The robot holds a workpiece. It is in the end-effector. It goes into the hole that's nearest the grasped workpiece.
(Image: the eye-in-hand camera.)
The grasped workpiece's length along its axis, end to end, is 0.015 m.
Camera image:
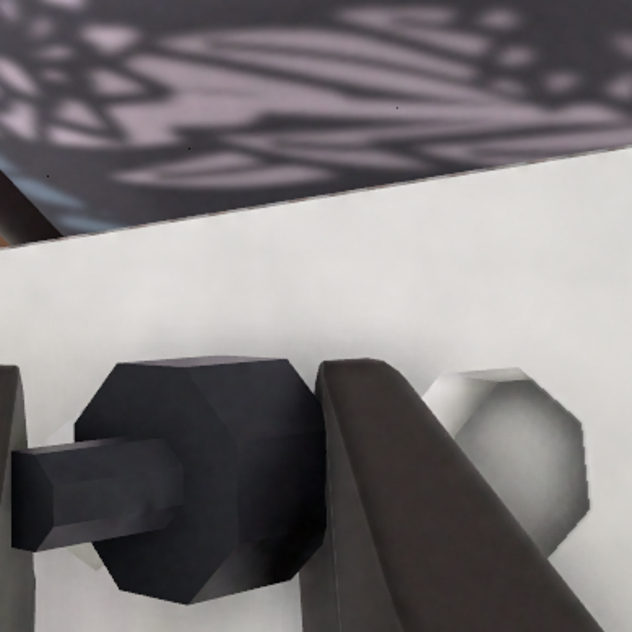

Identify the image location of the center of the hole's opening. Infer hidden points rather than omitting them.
(487,469)
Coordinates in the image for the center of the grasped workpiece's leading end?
(269,462)
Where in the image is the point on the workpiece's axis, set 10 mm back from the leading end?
(107,487)
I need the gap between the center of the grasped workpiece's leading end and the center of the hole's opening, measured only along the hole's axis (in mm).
19.9
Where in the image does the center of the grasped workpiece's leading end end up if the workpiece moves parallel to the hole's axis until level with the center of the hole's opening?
(447,465)
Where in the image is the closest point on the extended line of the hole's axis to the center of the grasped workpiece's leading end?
(314,467)
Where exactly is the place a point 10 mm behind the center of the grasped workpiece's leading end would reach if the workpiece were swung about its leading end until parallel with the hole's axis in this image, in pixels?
(142,460)
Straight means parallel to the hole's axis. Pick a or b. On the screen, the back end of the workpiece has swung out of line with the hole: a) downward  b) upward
a
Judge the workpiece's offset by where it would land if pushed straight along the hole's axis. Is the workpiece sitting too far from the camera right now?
Yes
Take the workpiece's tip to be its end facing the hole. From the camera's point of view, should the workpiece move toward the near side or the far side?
Toward the near side.
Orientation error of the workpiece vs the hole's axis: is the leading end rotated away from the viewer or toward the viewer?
toward
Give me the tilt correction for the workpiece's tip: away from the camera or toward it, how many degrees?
Away from the camera, 11°
